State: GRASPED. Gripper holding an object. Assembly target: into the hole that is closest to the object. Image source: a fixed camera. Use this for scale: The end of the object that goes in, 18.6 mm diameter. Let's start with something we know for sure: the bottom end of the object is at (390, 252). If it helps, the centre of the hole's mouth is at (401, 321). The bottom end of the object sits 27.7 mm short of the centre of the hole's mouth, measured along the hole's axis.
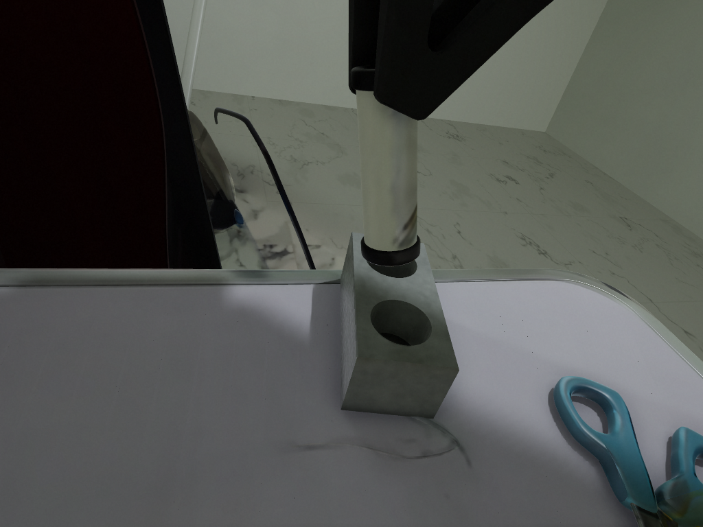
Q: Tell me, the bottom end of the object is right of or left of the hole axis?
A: left
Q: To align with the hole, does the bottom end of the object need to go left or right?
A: right
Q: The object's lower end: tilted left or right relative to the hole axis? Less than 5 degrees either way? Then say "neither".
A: right
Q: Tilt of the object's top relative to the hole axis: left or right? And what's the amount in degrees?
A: left, 16.4 degrees
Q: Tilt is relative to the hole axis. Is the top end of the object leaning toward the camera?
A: No
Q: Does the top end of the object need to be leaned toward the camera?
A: Yes
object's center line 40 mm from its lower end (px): (388, 122)
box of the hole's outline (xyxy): [370, 299, 431, 345]
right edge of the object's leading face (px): (420, 254)
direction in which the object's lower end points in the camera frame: [0.06, 0.87, 0.49]
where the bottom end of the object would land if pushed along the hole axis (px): (371, 315)
